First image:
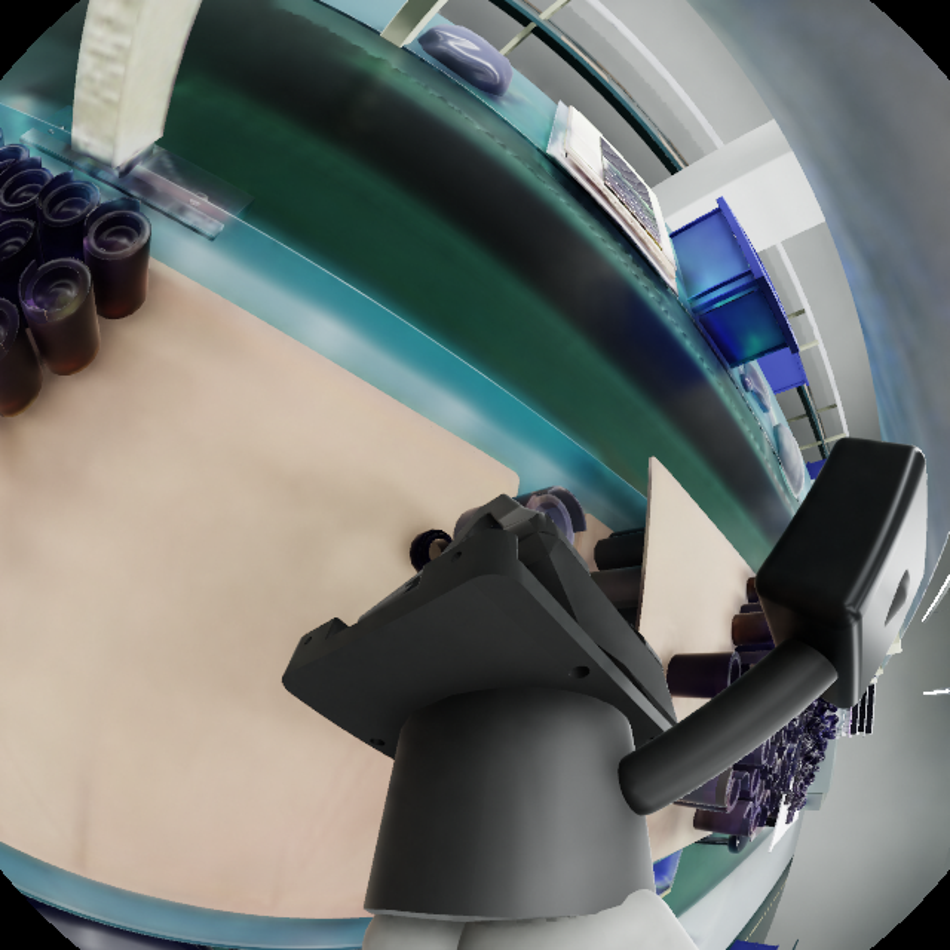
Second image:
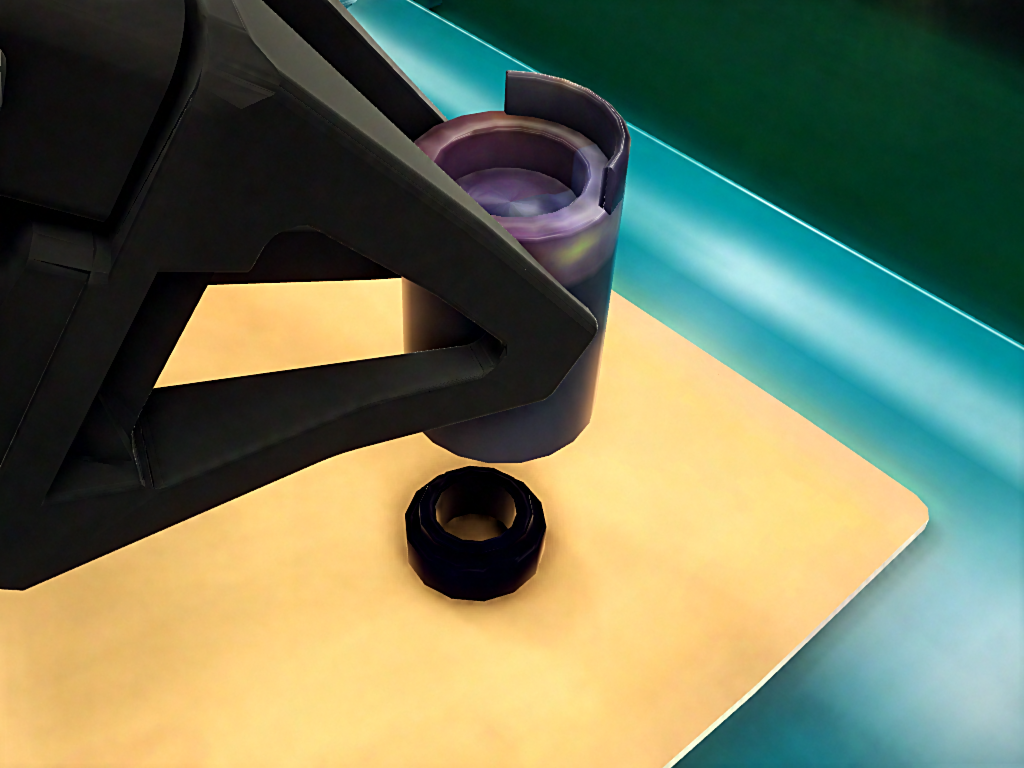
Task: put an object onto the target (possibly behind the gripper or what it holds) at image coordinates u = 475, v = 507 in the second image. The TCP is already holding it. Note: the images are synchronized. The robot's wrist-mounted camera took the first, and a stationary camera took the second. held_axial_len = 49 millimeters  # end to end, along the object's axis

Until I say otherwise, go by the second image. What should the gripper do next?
Move the object 3.5 mm left. Then slide it straight on.
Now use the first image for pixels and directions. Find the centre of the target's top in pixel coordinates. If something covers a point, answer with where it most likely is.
(441, 552)
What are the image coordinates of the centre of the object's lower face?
(478, 541)
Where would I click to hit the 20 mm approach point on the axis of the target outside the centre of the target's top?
(465, 548)
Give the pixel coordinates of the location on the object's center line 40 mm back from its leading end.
(545, 528)
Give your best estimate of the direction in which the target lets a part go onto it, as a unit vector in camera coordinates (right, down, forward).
[-0.62, 0.24, 0.74]
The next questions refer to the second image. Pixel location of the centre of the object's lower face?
(500, 394)
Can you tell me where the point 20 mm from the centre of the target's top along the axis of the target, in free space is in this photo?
(477, 428)
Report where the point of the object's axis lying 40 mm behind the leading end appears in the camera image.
(511, 188)
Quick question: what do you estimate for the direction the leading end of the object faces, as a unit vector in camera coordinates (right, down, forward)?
[-0.04, 0.71, 0.71]
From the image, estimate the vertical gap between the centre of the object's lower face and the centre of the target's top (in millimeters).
26.7 mm
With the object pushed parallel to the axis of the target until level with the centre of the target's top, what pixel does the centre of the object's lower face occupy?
(495, 502)
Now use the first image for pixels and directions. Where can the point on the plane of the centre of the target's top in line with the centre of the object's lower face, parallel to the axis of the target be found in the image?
(445, 547)
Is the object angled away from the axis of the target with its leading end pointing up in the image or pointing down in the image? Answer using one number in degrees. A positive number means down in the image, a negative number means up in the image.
-1
